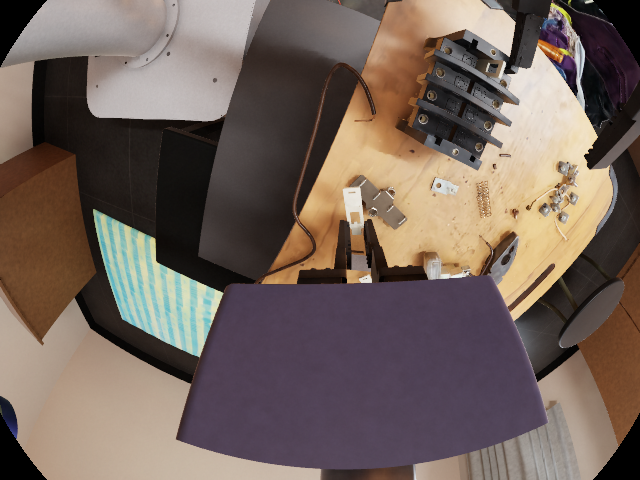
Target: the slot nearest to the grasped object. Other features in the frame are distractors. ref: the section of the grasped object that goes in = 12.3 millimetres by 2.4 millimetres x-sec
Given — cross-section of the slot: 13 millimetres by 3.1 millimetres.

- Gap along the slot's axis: 12.7 mm
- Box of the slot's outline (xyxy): [347, 249, 363, 253]
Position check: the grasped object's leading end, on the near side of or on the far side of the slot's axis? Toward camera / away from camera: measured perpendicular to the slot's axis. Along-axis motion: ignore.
Far side
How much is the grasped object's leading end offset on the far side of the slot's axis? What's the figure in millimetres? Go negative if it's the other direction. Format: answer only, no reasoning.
5.4
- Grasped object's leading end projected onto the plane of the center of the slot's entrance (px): [354, 247]
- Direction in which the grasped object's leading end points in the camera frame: [0.18, 0.82, 0.54]
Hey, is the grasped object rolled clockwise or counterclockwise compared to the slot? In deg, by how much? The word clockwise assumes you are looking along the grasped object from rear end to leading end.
7° clockwise
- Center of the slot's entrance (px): [355, 251]
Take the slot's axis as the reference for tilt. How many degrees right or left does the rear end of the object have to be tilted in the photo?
13° right.
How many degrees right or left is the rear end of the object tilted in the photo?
13° left.
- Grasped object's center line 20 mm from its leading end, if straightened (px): [360, 211]
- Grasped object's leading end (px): [357, 234]
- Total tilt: 14°
